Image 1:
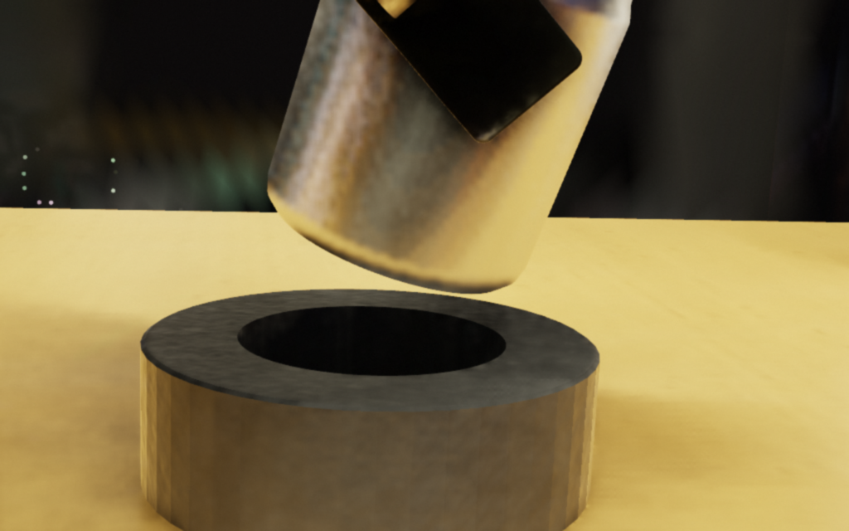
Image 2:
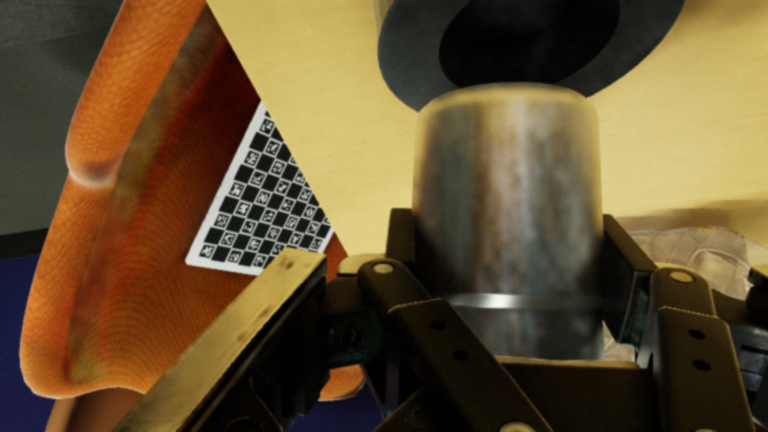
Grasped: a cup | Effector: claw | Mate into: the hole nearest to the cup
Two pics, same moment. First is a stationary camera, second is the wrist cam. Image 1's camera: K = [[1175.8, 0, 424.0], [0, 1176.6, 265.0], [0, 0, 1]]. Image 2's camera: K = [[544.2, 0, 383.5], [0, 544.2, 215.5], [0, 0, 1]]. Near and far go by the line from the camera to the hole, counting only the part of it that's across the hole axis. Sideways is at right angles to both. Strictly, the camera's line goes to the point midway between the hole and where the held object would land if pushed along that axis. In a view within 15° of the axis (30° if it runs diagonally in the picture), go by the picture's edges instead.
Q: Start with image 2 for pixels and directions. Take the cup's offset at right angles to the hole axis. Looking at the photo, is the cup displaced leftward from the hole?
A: Yes
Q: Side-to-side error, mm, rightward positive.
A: -12 mm
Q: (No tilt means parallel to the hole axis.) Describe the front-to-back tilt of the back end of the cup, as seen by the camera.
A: Leaning away from the camera
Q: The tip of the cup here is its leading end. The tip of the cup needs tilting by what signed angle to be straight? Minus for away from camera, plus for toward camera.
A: -13°
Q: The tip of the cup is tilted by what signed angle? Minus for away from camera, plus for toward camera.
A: +13°
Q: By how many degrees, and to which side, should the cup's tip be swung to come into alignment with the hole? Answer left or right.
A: 13 degrees, left
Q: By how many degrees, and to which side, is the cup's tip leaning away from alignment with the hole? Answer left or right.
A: 13 degrees, right
